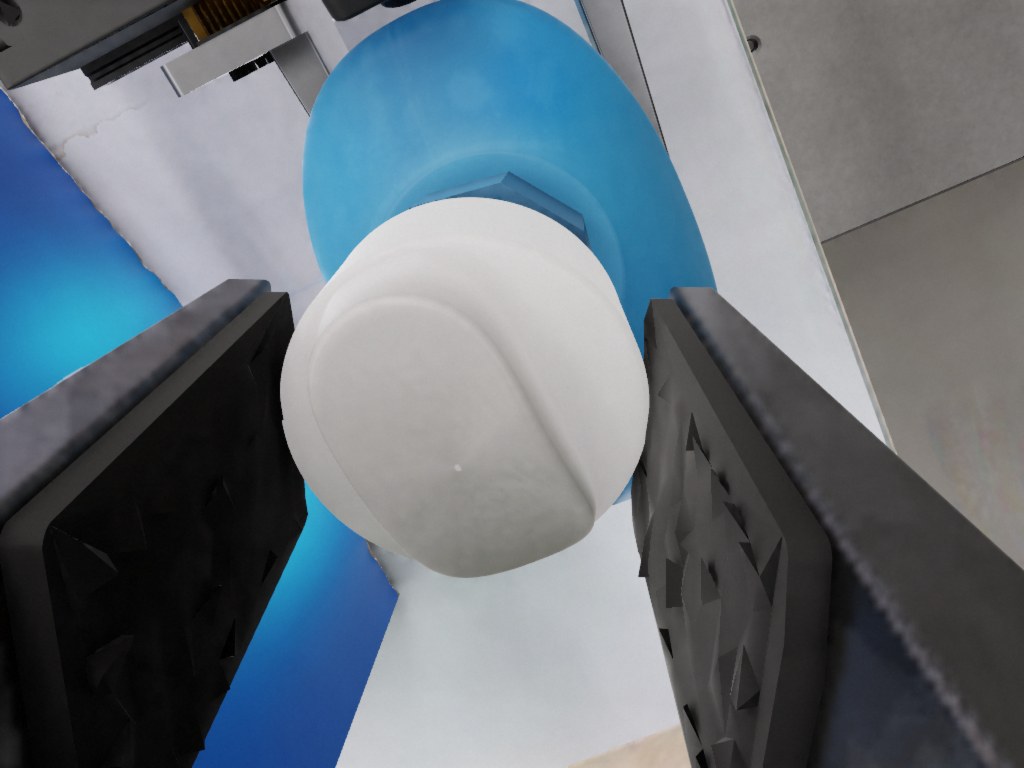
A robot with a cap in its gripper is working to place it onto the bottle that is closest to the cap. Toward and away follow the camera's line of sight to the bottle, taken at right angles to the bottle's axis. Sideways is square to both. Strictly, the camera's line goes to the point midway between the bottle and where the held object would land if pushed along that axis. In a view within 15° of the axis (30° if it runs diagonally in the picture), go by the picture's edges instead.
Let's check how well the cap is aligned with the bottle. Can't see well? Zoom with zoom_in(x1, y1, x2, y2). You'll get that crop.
zoom_in(200, 100, 690, 590)
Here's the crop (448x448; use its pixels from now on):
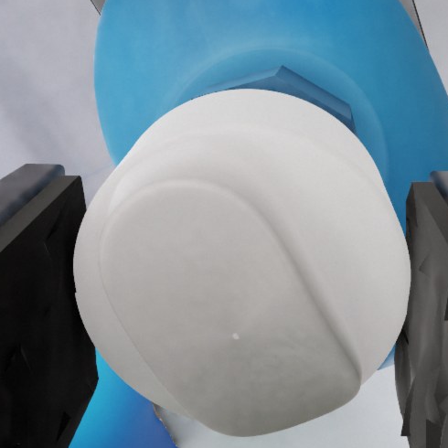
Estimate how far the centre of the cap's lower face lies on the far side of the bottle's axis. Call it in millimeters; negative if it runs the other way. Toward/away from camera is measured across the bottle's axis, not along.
2.8
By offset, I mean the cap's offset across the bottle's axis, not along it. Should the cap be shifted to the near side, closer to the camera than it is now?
Yes
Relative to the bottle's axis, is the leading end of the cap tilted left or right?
left
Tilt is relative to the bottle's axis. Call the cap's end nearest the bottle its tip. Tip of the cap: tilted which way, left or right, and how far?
5° to the left
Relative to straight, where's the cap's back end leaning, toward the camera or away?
It's leaning away from the camera.
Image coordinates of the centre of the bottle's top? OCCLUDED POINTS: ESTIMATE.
(262, 187)
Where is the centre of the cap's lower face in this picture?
(250, 227)
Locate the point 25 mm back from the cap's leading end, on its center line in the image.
(234, 339)
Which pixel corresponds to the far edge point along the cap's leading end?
(207, 340)
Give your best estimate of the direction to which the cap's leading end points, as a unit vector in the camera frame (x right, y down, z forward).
[0.01, -0.42, 0.91]
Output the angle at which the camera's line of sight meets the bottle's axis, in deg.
15°
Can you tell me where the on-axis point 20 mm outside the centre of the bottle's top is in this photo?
(242, 237)
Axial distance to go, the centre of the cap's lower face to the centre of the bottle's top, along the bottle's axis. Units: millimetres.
7.8 mm
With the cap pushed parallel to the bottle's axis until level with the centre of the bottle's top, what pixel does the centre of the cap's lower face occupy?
(257, 208)
